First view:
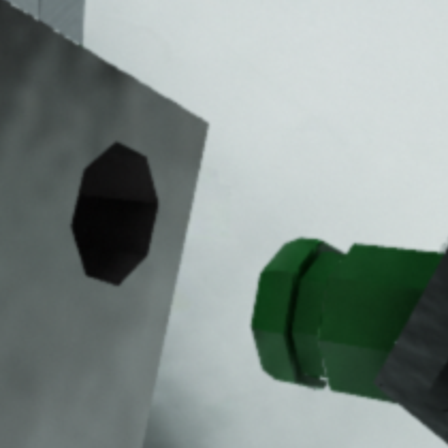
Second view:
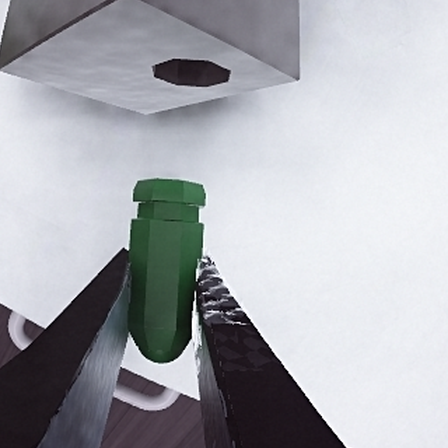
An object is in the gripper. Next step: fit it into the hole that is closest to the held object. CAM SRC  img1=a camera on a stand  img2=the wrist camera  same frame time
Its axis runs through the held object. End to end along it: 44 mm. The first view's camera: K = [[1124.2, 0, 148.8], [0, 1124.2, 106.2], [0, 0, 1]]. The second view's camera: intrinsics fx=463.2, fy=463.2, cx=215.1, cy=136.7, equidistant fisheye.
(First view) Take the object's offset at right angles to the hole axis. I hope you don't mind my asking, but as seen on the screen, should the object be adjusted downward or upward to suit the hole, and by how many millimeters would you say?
Upward, 9.0 mm

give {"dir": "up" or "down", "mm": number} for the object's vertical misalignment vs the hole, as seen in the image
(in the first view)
{"dir": "down", "mm": 9.0}

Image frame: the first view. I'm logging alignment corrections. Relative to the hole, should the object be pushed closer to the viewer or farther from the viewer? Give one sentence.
It should be pushed closer to the viewer.

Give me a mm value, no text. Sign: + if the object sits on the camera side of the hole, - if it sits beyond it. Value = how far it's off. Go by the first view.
-2.7

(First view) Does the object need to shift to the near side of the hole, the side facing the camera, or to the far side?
near
